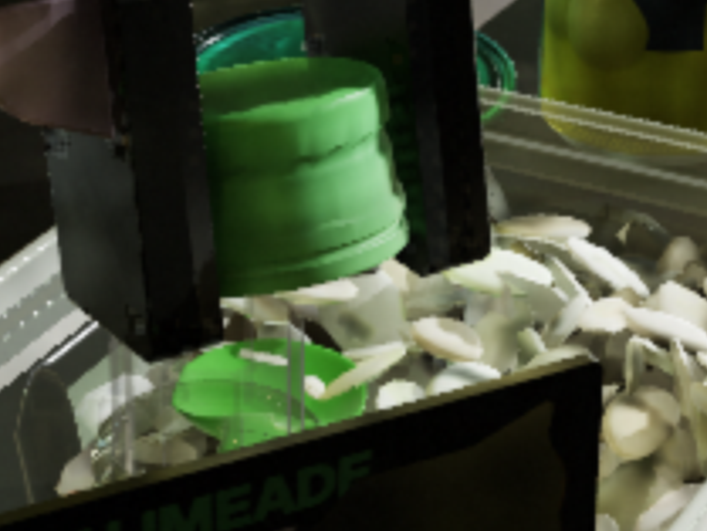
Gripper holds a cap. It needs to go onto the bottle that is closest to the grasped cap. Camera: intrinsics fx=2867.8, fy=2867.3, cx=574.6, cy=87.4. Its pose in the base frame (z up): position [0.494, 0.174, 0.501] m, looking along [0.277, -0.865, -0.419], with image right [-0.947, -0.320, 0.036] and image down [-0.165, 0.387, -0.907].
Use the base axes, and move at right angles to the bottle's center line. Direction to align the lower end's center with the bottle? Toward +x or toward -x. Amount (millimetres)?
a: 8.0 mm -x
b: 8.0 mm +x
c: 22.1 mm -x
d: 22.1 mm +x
b
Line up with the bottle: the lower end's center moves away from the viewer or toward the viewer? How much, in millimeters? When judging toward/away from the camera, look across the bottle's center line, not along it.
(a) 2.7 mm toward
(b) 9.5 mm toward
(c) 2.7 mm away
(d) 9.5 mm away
c
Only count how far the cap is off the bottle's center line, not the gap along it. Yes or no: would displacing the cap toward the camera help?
No
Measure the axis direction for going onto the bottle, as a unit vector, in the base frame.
[0.00, 0.00, -1.00]
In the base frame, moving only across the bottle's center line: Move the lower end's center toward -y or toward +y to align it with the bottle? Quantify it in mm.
0.7 mm +y
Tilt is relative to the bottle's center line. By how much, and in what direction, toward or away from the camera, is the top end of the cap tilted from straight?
13° away from the camera
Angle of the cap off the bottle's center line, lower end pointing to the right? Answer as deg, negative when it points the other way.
+9
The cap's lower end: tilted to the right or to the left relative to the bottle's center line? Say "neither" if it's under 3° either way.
right
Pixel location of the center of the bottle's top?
(207, 329)
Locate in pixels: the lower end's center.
(283, 258)
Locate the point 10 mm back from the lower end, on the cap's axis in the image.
(266, 160)
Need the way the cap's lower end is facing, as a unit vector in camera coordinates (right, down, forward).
[0.14, 0.96, 0.22]
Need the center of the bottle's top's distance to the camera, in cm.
29.2 cm
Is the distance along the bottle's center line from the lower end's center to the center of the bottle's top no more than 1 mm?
no
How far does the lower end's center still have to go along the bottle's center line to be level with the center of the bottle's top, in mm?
9.4 mm
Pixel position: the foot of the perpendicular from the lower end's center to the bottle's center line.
(206, 246)
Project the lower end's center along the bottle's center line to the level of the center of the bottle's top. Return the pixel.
(283, 340)
